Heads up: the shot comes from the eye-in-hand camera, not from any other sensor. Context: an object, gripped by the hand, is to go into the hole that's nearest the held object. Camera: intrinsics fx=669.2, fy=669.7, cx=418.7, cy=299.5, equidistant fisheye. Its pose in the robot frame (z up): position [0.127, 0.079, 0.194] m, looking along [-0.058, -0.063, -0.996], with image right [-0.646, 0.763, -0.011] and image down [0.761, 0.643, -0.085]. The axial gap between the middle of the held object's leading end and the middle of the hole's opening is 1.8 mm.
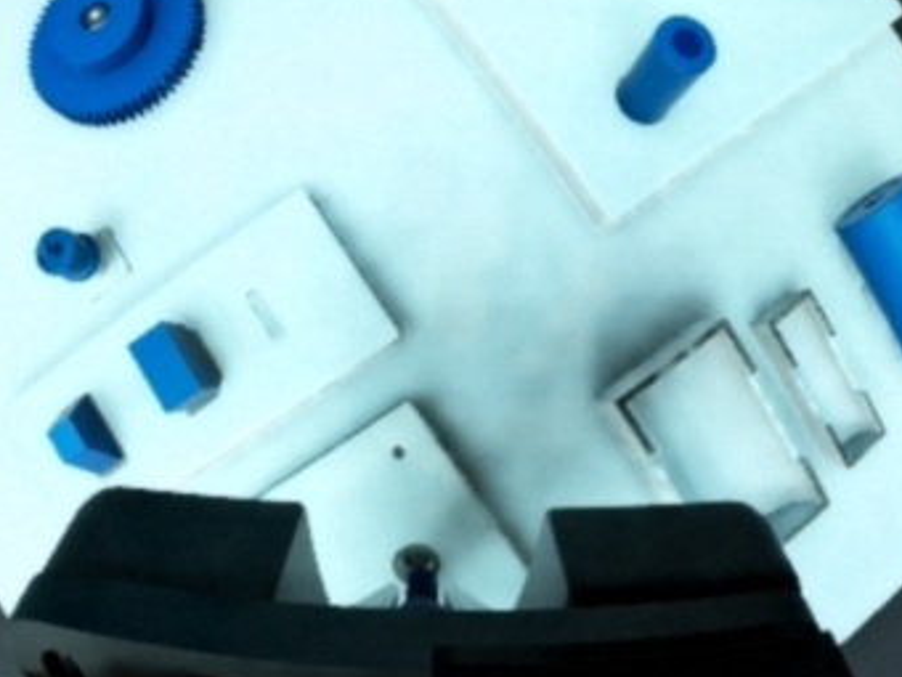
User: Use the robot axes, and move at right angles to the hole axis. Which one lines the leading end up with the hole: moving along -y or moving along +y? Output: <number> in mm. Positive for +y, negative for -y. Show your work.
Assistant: Move right ≈ -1.7 mm, along [-0.62, 0.78, 0.00]
Move to the far side ≈ -3.8 mm, along [0.78, 0.62, 0.00]
y: -1.7 × 0.78 + -3.8 × 0.62 = -3.7 mm
Final answer: -3.7
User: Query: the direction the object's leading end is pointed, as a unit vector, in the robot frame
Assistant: [-0.12, -0.09, -0.99]
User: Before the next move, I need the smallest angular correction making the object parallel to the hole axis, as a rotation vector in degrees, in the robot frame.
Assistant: [5, -7, 0]
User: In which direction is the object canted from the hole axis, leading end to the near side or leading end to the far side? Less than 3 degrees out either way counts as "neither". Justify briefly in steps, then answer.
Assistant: If it were straight, the object would be seen about 19° from end-on
It's seen about 28° from end-on
Its tail end leans 28 - 19 = 9° to the far side, so its leading end points to the near side
Final answer: near side
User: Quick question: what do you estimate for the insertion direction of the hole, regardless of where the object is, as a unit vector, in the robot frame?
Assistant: [0.00, 0.00, -1.00]
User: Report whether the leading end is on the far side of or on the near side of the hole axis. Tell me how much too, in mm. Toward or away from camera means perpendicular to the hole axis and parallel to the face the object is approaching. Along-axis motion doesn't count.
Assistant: far side, 3.8 mm
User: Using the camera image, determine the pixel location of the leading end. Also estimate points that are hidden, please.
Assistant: (422, 580)
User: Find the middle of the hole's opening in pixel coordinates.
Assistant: (416, 565)
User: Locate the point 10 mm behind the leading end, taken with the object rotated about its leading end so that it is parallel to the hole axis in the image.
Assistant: (421, 592)
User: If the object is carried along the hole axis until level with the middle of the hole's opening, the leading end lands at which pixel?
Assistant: (422, 578)
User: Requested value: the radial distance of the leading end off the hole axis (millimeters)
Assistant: 4.1 mm
